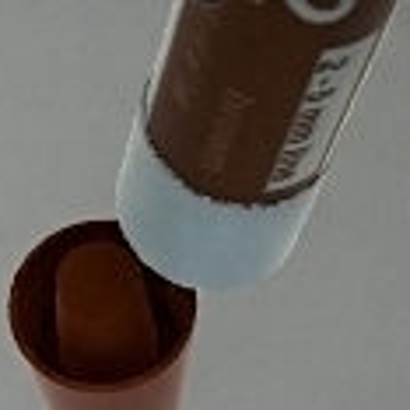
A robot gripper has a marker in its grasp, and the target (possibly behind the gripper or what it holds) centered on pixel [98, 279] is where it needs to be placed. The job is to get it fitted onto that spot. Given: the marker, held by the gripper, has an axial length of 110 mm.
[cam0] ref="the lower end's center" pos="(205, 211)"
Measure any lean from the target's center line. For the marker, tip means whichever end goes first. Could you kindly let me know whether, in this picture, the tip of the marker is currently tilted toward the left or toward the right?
The tip is tilted toward the left.
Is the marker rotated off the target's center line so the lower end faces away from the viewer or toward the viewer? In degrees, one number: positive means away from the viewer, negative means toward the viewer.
-1
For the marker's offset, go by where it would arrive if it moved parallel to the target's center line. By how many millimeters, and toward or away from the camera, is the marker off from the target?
3 mm away from the camera.
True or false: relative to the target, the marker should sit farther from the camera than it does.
False
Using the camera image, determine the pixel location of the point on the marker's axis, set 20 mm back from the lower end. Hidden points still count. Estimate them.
(249, 99)
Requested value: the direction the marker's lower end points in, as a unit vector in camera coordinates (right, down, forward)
[-0.16, 0.34, 0.93]
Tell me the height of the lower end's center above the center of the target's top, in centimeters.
0.6
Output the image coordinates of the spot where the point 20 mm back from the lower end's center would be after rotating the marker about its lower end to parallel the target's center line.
(202, 103)
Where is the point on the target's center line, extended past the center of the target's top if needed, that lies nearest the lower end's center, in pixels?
(94, 249)
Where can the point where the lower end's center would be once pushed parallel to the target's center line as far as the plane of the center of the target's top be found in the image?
(206, 242)
